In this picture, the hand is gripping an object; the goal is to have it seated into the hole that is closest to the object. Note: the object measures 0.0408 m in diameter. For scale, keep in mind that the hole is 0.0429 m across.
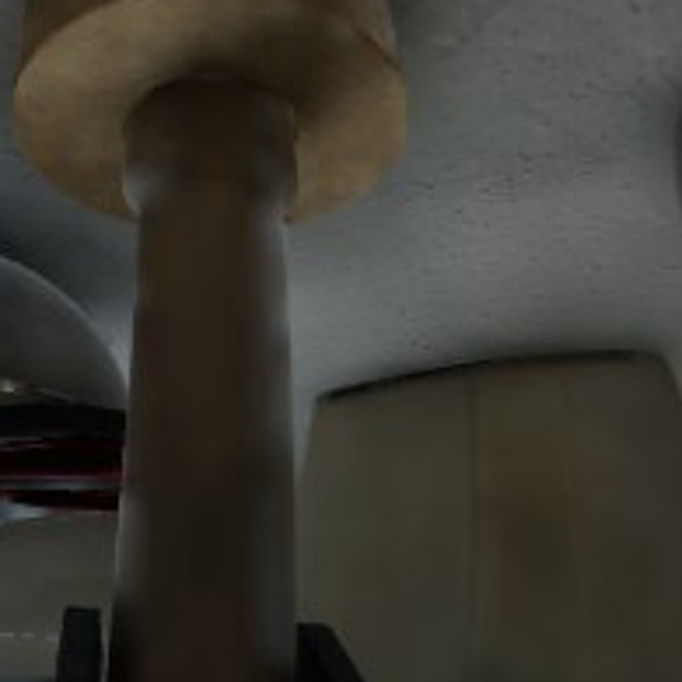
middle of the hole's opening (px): (211, 131)
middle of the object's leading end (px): (209, 130)
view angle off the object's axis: 50 degrees
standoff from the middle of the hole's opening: 2.0 mm
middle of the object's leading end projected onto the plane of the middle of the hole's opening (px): (209, 124)

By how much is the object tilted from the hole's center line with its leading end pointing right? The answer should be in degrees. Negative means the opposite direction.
+1
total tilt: 1 degree
